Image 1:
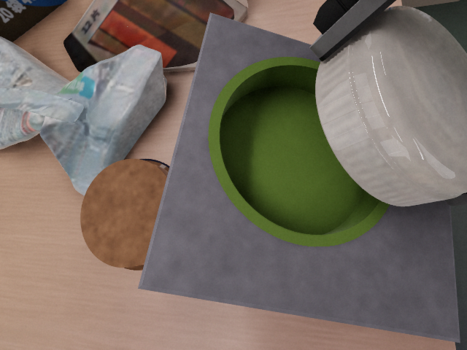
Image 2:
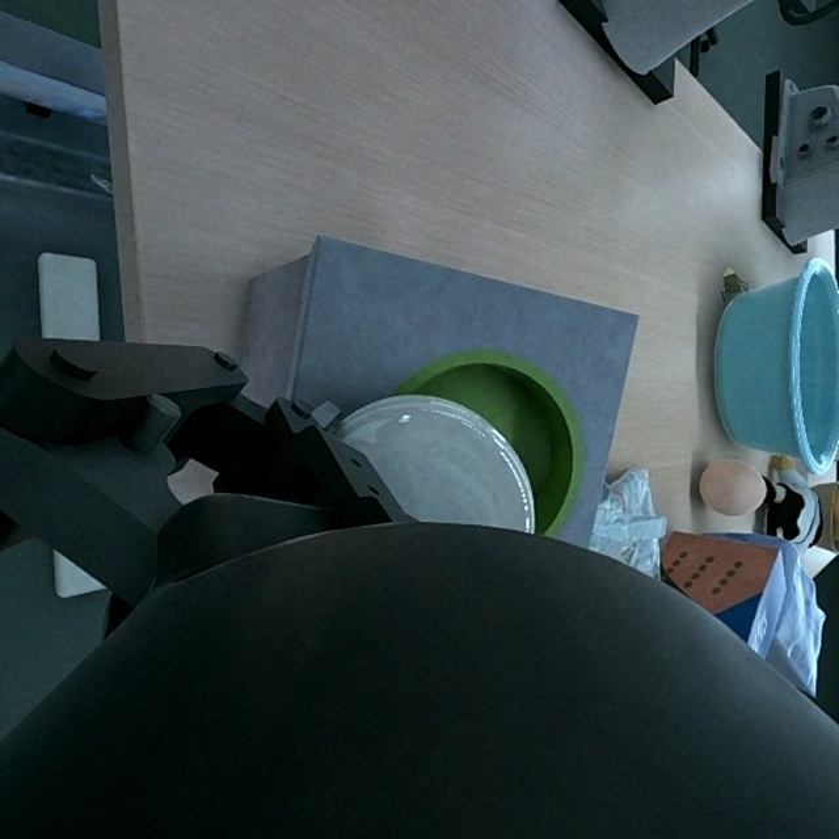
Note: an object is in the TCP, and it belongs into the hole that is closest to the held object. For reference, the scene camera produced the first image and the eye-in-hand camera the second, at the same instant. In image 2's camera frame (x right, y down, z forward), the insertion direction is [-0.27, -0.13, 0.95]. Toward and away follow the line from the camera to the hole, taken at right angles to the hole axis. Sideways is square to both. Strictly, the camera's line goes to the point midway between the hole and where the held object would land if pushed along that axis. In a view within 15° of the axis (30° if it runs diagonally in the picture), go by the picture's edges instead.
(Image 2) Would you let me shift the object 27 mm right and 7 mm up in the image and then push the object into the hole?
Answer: Not yet. Swing the object's tail end 14.6° right, pivoting on its leading end. Then make that move, and push it straight in.
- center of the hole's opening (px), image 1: (309, 142)
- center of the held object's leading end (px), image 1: (382, 120)
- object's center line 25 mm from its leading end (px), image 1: (449, 88)
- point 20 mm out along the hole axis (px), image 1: (335, 120)
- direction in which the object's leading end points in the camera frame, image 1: [-0.45, 0.26, 0.85]
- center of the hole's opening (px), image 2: (479, 469)
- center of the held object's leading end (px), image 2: (414, 503)
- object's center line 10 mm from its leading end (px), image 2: (414, 513)
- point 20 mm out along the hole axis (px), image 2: (503, 483)
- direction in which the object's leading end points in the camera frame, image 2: [-0.02, -0.13, 0.99]
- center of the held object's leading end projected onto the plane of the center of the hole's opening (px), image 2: (405, 494)
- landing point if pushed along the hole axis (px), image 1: (364, 132)

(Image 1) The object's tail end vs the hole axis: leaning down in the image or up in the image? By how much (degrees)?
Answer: down, 8.8°

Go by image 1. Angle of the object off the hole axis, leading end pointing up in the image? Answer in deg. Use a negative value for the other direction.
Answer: 8.8

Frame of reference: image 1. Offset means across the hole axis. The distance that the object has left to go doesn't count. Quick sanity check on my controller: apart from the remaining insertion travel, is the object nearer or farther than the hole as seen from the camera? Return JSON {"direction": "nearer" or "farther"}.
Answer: {"direction": "farther"}

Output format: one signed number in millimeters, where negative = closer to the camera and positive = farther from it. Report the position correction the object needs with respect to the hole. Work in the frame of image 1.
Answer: -26
